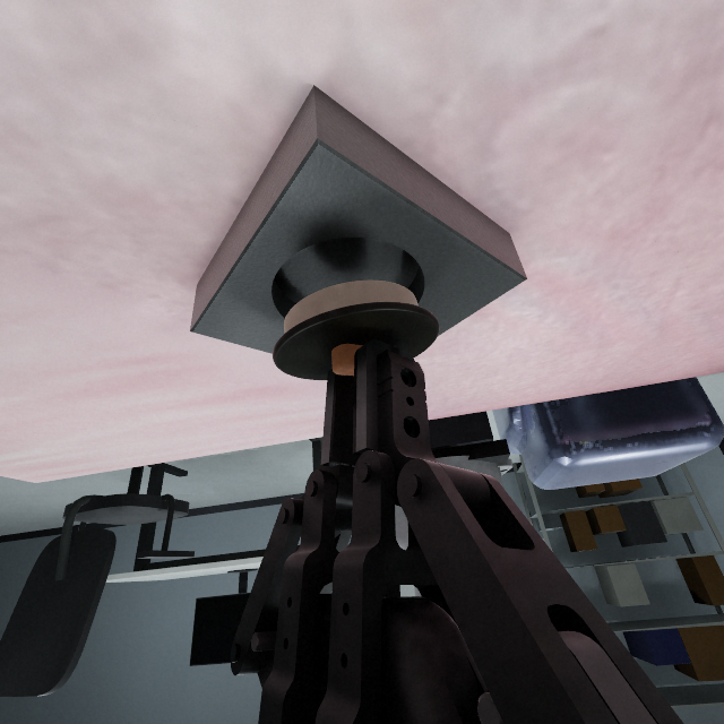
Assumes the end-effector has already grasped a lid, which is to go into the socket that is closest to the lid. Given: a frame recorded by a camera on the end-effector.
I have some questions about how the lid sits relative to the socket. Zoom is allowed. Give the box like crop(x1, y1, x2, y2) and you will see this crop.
crop(200, 120, 510, 430)
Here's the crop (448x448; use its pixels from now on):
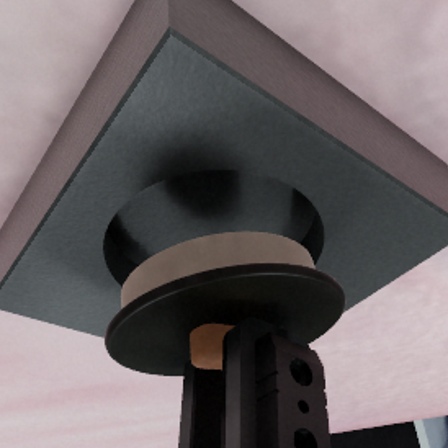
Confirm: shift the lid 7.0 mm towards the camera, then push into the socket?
Not yet. That move goes the wrong way. Swing the lid's rear end 6° left and 9° towards the camera, pivoting on its leading end. Move the lid 7.0 mm away from the camera. Then push it straight in.
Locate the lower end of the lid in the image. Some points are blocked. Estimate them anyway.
[218, 285]
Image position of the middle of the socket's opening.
[215, 253]
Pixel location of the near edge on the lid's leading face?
[214, 232]
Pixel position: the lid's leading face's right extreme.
[312, 268]
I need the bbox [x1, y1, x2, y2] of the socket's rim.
[103, 169, 324, 313]
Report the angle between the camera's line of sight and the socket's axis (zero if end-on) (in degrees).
51°
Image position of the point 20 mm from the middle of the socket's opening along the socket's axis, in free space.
[221, 314]
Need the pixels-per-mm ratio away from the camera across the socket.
2.3
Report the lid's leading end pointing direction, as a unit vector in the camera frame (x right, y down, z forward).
[-0.19, -0.92, 0.35]
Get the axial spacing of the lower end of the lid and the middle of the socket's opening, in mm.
15.8 mm
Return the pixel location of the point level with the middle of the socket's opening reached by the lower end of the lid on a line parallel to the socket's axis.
[213, 237]
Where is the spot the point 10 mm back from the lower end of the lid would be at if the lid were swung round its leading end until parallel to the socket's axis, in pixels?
[221, 318]
